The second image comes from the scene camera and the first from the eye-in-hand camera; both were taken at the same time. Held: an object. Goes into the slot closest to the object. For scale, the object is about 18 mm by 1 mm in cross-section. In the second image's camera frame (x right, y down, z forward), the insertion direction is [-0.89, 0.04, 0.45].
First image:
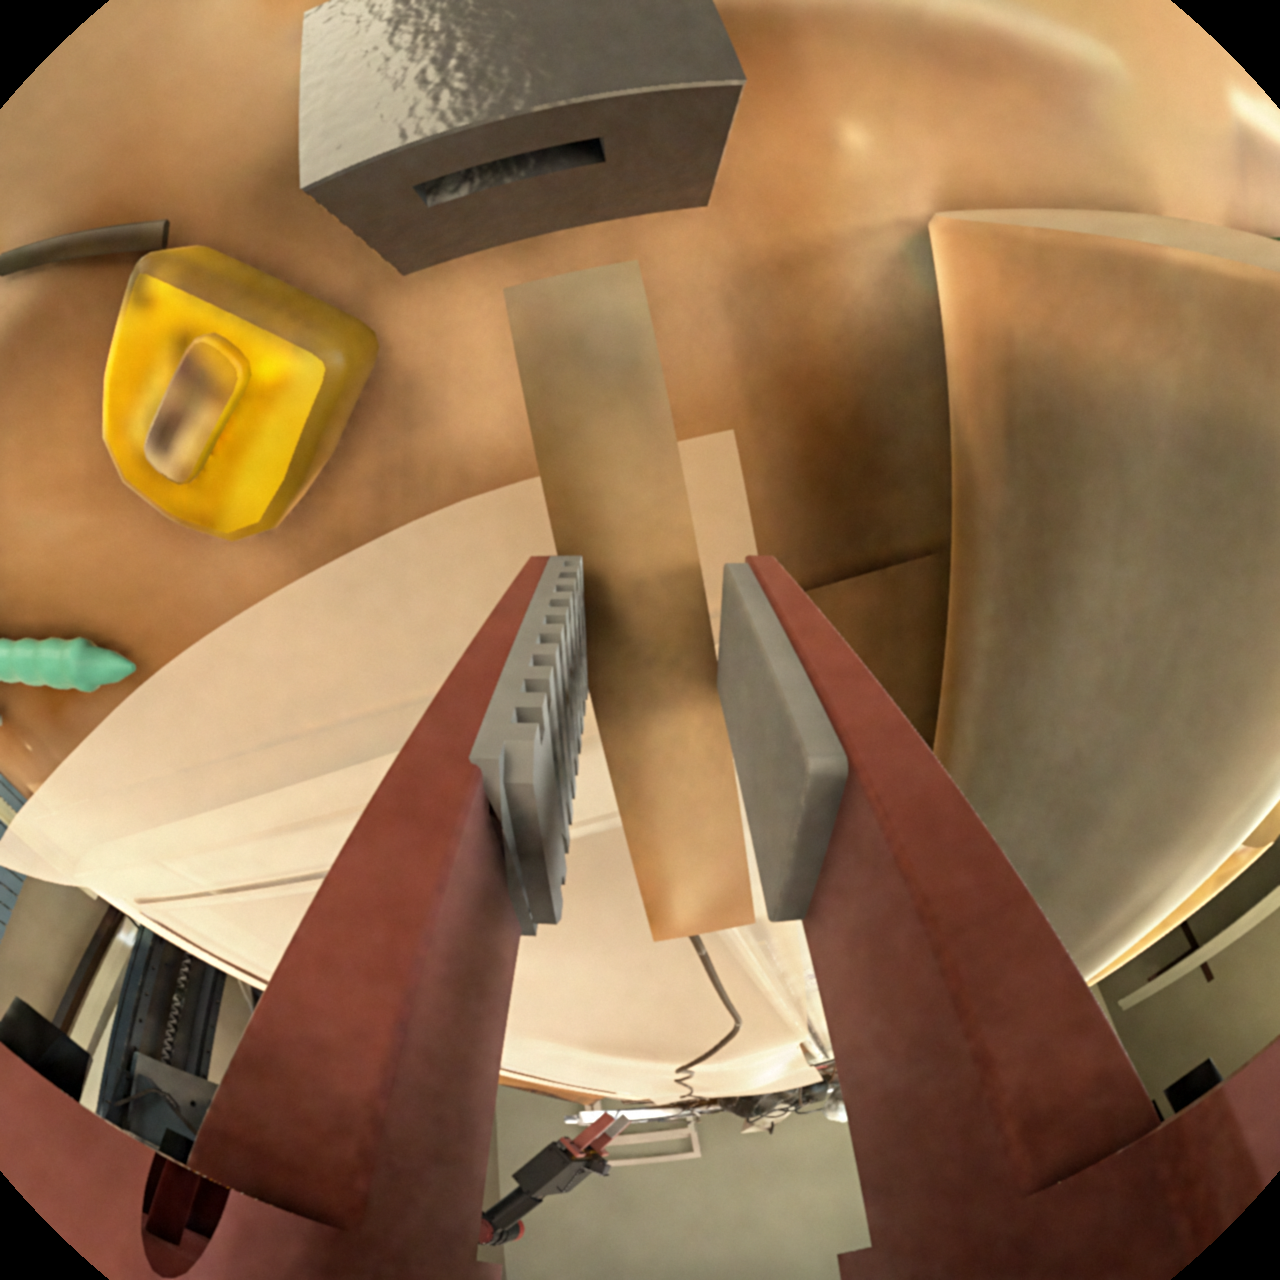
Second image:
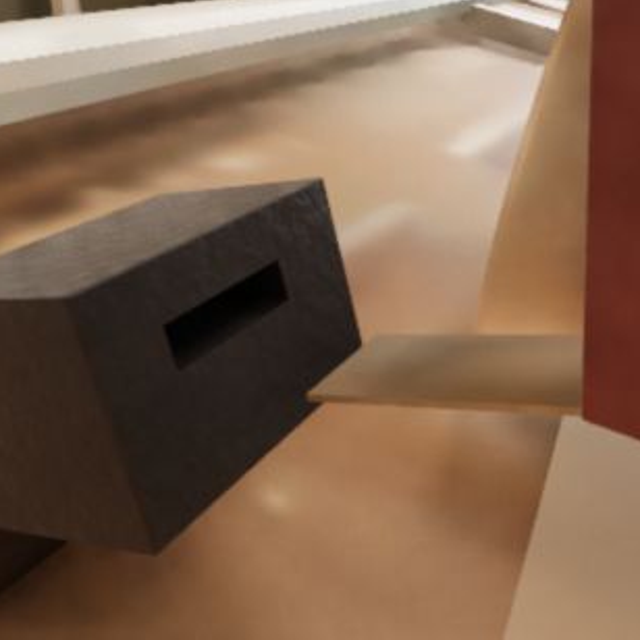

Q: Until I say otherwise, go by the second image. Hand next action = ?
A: Shift the object 7.1 mm toward the top of the picture and 7.9 mm to the near side. Then guide it straight in.
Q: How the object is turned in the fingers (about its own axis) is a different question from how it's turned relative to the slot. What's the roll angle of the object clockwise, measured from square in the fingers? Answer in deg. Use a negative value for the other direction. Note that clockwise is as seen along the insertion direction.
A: 1
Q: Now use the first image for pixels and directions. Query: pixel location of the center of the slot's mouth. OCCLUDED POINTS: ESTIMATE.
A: x=510, y=169
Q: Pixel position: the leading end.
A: x=570, y=273
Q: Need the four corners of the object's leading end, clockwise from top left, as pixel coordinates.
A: x=502, y=288, x=637, y=259, x=637, y=262, x=504, y=291
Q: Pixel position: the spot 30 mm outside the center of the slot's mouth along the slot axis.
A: x=554, y=386
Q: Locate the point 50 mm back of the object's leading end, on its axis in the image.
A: x=644, y=636
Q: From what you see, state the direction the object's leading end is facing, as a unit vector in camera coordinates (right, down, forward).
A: [-0.20, -0.95, -0.25]
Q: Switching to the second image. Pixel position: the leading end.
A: x=345, y=365
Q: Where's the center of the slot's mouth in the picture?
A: x=232, y=311
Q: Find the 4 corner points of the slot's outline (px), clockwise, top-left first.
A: x=163, y=325, x=277, y=259, x=288, y=299, x=177, y=372
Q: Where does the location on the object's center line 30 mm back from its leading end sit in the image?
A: x=559, y=371
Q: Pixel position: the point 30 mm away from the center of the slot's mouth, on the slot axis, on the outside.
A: x=431, y=308
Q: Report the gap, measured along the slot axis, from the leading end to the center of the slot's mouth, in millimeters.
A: 12.8 mm
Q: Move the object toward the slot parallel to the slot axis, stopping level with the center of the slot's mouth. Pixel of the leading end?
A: x=269, y=363
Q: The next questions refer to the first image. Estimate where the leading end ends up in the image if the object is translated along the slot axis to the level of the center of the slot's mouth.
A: x=553, y=196
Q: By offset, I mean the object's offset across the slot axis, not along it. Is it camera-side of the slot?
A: No.
